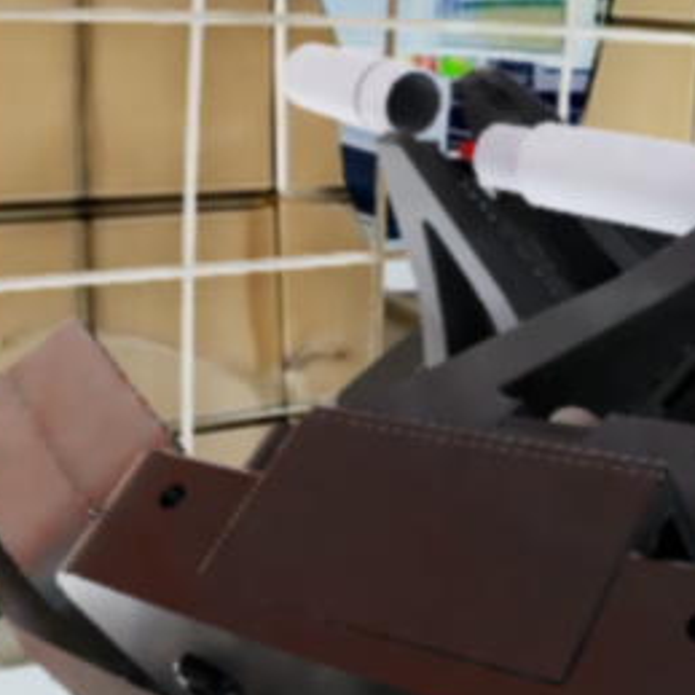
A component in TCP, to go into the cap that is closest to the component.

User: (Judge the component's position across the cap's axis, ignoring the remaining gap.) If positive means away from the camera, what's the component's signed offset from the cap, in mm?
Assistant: -1.8 mm
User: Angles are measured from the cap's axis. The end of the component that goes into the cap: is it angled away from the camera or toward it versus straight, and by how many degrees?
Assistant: Toward the camera, 11.9°
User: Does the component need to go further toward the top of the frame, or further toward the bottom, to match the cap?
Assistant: Further toward the top
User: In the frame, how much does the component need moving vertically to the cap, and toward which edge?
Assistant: 5.3 mm, toward the top edge
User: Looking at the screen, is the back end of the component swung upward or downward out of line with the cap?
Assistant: upward
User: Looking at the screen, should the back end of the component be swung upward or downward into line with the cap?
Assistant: downward
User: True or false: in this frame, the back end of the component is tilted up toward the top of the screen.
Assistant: True
